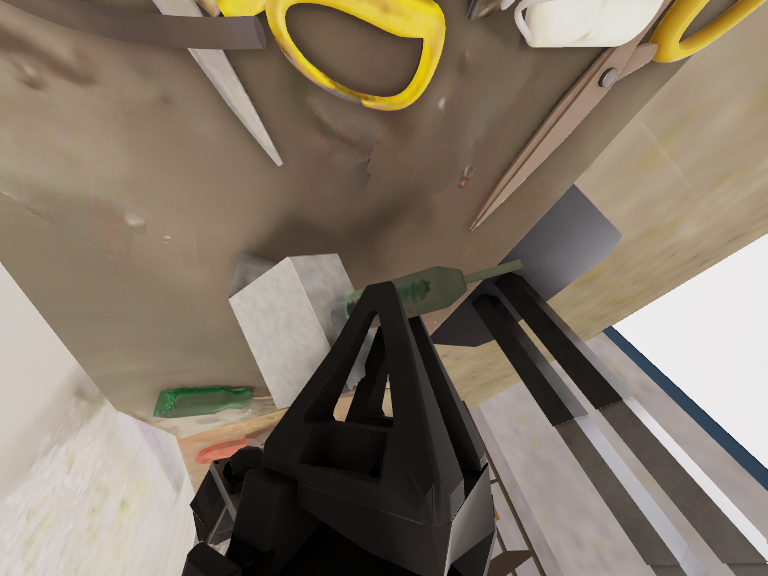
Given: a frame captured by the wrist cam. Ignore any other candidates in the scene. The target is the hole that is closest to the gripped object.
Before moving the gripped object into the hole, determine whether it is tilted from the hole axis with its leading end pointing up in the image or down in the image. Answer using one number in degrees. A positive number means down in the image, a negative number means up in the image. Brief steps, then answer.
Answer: Leading end at (355, 311)
50 mm back along its center line: (443, 286)
If it were straight, that would be at (437, 274)
The difference has a component of 13.1 px down in the image
At about 2.19 px/mm, that's 13.1 / 2.19 = 6.0 mm
Its back end leans asin(6.0 / 50) = 7° that way, so its leading end points up in the image
Final answer: -7
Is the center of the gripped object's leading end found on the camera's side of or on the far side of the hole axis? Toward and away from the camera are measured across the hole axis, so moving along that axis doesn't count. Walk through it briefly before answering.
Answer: Leading end at (355, 311), hole at (346, 321)
Gap along the axis ≈ 5.3 mm
Pushed straight in, it lands at (348, 314)
Its miss has a component of 3.6 px away from the camera
Scale that way ≈ 1.14 px/mm
Offset = 3.6 / 1.14 = 3.2 mm
Final answer: far side
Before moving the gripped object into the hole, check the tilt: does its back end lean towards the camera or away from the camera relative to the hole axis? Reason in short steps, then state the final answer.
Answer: If it were straight, the gripped object would be seen about 54° from end-on
It's seen about 57° from end-on
Its back end leans 57 - 54 = 3° away from the camera, so its leading end points towards the camera
Final answer: away
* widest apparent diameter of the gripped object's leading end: 38 px
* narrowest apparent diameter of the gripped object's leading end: 21 px
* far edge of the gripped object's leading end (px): (364, 307)
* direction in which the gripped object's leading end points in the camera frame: [-0.87, 0.28, 0.41]
